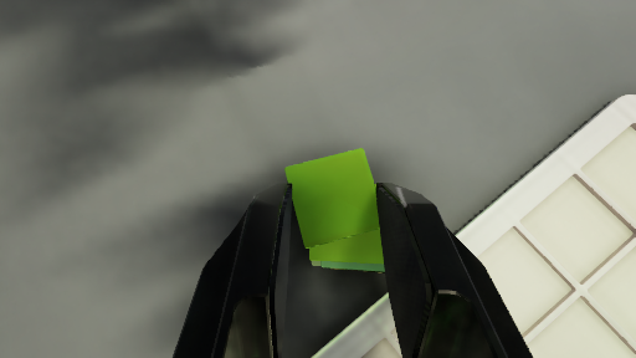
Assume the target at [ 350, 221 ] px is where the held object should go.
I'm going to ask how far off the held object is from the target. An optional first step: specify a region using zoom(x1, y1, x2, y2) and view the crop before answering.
zoom(210, 130, 410, 330)
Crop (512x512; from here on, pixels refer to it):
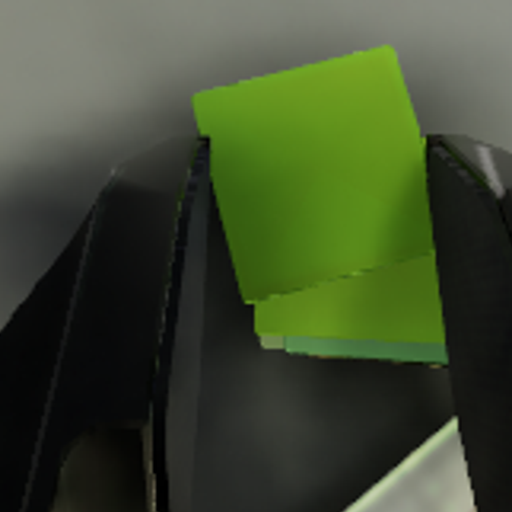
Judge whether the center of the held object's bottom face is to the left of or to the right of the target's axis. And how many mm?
Left, 5.0 mm
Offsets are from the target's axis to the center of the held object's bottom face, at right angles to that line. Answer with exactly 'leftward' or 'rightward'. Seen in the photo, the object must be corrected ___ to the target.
rightward
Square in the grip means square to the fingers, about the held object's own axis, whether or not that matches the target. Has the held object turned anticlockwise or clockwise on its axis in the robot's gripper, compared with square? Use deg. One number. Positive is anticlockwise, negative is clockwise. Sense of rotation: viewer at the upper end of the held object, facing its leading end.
17
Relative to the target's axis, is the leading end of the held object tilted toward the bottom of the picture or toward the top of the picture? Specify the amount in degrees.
Can't tell exactly from this view: probably between 5° up and 26° down. I'd look again from closer, or from another side.
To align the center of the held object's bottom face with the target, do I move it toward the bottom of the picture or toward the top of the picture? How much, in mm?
Down, 7.0 mm
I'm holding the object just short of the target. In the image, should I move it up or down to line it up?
down
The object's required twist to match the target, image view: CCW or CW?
CW
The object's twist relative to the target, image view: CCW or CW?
CCW
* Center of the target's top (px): [359, 234]
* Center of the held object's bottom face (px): [318, 173]
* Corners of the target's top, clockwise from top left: [262, 132], [462, 137], [463, 345], [252, 336]
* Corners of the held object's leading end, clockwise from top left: [191, 101], [388, 50], [450, 249], [244, 306]
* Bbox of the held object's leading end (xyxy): [191, 50, 450, 306]
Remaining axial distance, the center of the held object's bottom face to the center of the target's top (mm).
Hard to tell when looking along the axis: probably 3 to 16 mm. A side view would help.
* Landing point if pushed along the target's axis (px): [320, 182]
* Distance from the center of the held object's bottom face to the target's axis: 8.6 mm
